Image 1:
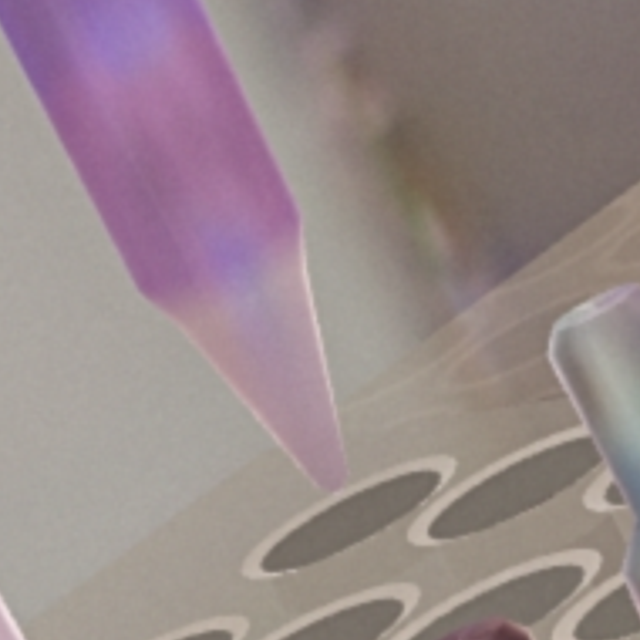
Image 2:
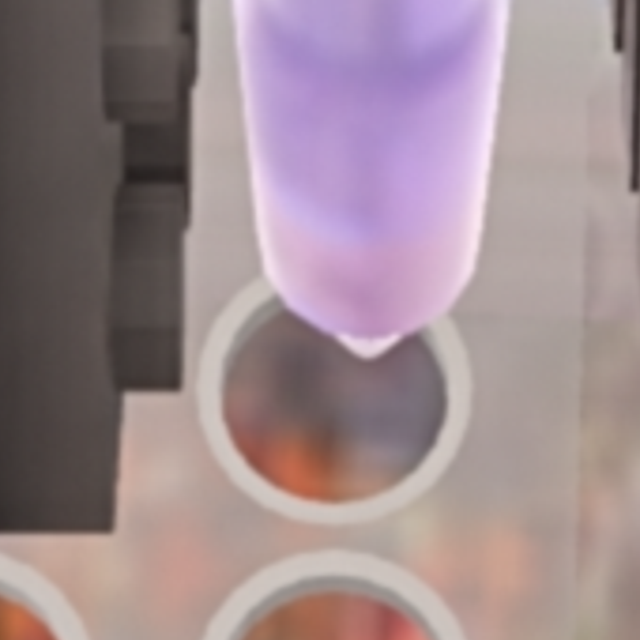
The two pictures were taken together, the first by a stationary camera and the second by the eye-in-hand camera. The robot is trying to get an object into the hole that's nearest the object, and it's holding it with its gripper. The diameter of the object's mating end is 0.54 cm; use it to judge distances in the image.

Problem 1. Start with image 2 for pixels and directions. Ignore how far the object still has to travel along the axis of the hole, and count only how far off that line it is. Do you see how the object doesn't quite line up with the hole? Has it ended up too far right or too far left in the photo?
It's ended up too far right.
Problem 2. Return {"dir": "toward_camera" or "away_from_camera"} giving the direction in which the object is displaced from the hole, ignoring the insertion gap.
{"dir": "away_from_camera"}
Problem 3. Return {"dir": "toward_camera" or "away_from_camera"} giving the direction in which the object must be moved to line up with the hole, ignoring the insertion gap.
{"dir": "toward_camera"}
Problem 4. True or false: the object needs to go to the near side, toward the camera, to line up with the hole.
True
